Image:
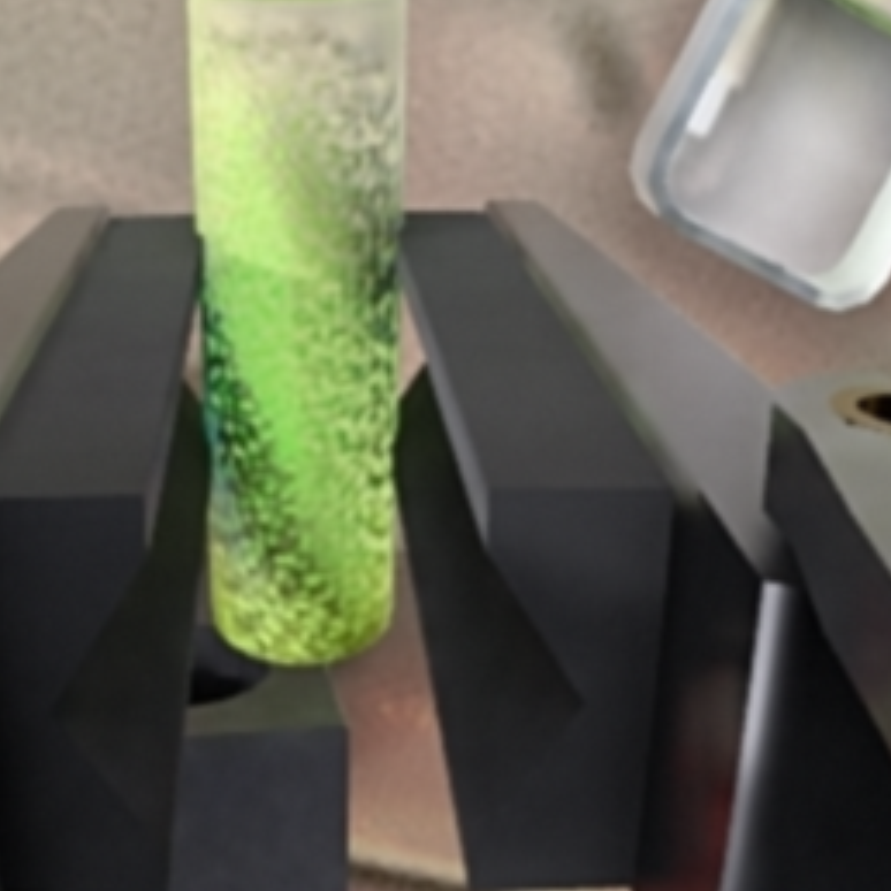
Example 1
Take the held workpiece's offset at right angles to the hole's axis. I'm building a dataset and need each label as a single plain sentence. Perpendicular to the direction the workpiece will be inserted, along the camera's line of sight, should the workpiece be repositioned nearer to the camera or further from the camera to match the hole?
It should be repositioned further from the camera.
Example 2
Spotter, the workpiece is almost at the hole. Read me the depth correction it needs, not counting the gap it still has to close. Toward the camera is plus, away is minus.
-5.7 mm
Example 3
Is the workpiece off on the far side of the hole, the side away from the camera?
No
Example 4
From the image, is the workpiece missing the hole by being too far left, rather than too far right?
No
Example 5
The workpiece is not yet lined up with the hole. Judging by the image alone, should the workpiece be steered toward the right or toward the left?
Toward the left
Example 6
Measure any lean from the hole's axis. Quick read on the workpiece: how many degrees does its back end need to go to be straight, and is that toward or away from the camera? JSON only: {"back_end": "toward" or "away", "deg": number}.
{"back_end": "away", "deg": 10}
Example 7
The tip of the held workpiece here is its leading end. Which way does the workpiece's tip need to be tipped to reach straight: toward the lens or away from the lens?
Toward the lens, by 10°.
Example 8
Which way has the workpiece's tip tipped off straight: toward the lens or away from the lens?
Away from the lens, by 10°.
